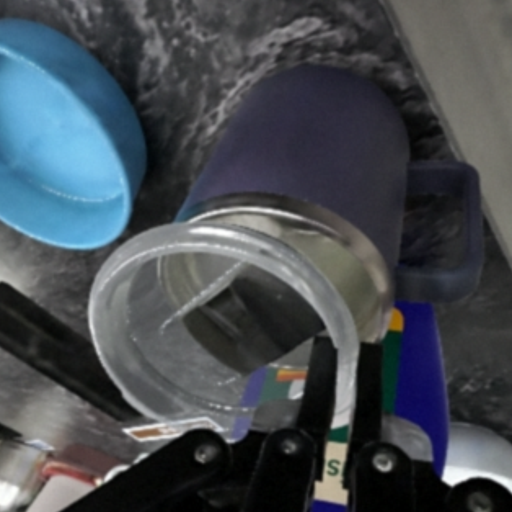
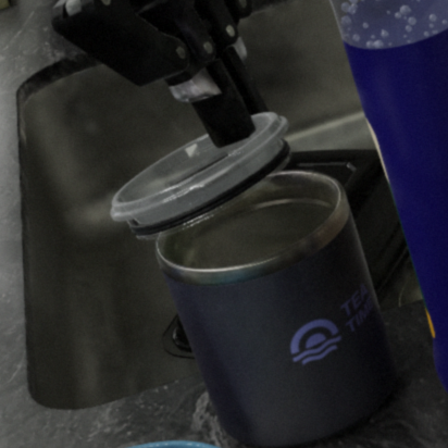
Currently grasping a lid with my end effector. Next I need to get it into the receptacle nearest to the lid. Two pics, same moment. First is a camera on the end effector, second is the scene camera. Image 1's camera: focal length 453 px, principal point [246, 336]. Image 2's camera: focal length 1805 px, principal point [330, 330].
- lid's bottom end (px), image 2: [214, 195]
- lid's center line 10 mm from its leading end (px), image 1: [221, 343]
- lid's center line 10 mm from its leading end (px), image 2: [203, 175]
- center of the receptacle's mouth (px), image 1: [267, 305]
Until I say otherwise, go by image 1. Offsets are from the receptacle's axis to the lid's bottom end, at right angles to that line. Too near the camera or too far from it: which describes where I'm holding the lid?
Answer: Too near the camera.
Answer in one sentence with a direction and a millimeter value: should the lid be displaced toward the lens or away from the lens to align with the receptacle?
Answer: It should be displaced 4.3 mm away from the lens.
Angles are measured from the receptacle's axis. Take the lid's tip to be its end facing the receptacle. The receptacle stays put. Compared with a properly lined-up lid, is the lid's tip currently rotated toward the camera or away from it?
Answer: The tip is rotated 16° away from the camera.
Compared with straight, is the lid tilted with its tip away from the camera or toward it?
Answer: It's tilted with its tip away from the camera.
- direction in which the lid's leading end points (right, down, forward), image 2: [0.46, 0.84, 0.29]
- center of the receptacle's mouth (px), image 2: [248, 218]
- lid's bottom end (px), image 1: [228, 325]
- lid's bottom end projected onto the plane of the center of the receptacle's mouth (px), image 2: [226, 228]
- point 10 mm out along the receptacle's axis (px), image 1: [261, 326]
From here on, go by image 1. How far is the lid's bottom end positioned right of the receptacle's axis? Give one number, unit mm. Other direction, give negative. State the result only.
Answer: -11.0
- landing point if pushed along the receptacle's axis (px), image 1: [242, 289]
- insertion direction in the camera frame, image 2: [0.27, 0.83, 0.49]
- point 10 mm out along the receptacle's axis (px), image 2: [242, 198]
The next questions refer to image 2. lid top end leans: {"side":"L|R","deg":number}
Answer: {"side":"L","deg":10}
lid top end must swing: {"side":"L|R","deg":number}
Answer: {"side":"R","deg":10}
